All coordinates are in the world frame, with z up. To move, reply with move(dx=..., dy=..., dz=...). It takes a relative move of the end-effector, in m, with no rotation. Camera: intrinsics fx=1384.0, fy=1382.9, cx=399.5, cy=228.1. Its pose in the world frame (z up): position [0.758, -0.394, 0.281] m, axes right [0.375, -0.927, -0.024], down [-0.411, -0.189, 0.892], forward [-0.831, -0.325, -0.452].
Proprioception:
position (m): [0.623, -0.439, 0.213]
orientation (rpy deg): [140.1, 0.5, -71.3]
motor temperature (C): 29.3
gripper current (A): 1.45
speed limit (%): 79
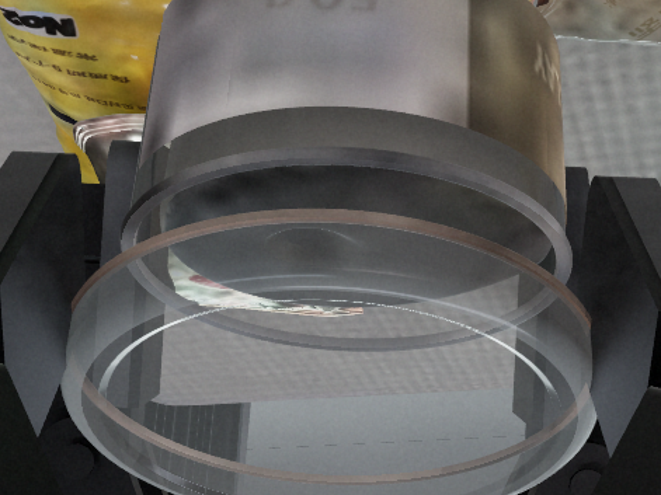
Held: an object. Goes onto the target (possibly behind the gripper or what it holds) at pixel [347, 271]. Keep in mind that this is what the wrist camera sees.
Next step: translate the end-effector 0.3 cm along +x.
move(dx=0.003, dy=0.000, dz=0.000)
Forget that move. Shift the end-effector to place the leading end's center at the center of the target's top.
move(dx=-0.010, dy=-0.004, dz=-0.017)
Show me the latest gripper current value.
1.45 A
